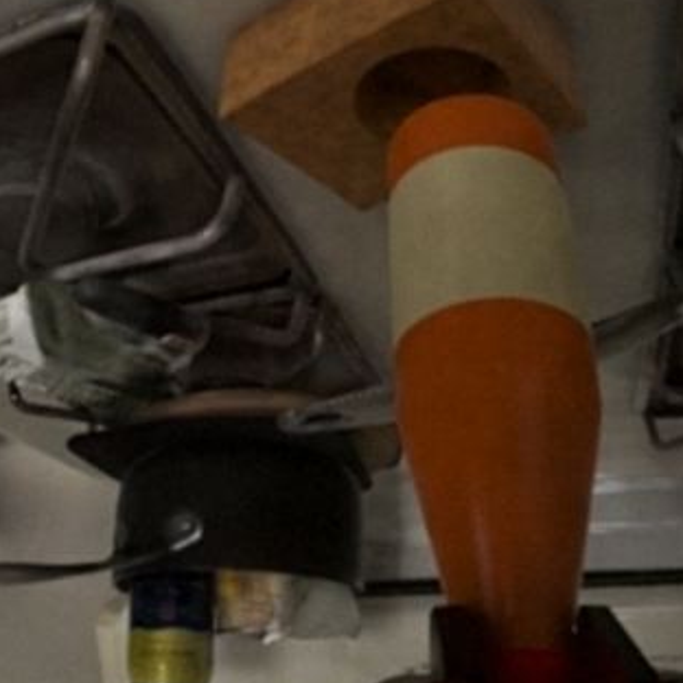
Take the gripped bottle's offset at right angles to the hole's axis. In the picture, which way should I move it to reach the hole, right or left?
left

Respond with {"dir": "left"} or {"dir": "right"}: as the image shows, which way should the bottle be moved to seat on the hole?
{"dir": "left"}

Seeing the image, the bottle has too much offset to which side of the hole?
The right

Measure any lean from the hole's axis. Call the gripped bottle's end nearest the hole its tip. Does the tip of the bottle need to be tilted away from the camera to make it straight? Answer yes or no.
no

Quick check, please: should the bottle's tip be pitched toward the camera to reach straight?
Yes
